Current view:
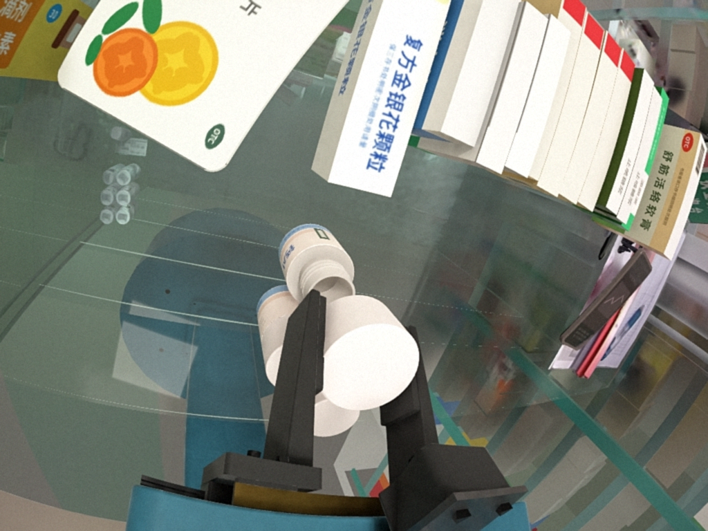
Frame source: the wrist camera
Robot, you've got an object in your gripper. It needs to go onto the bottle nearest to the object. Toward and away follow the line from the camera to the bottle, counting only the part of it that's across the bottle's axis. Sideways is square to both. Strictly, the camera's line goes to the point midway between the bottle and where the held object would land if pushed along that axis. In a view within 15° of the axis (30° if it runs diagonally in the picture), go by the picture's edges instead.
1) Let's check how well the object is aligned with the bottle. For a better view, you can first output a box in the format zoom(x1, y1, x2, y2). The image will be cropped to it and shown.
zoom(230, 240, 400, 410)
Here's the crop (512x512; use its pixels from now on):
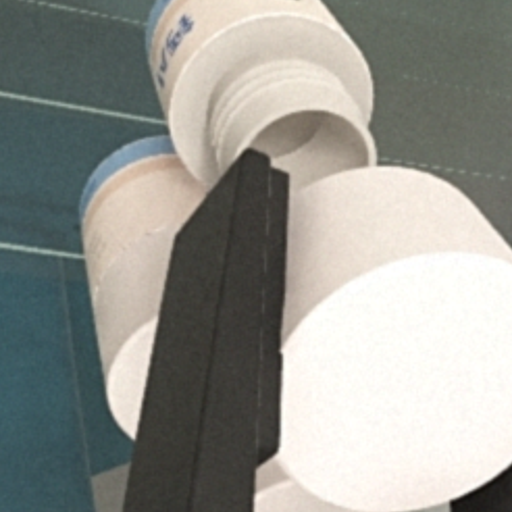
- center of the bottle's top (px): (305, 170)
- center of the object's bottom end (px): (365, 292)
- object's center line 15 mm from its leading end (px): (396, 348)
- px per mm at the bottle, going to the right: 5.8
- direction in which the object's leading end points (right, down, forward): [-0.28, -0.32, 0.90]
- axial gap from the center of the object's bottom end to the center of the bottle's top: 35.3 mm
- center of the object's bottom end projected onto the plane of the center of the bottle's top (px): (303, 174)
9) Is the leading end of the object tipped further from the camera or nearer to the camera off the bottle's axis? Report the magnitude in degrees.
5.8° further
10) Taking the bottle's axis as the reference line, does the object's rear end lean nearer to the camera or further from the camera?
nearer
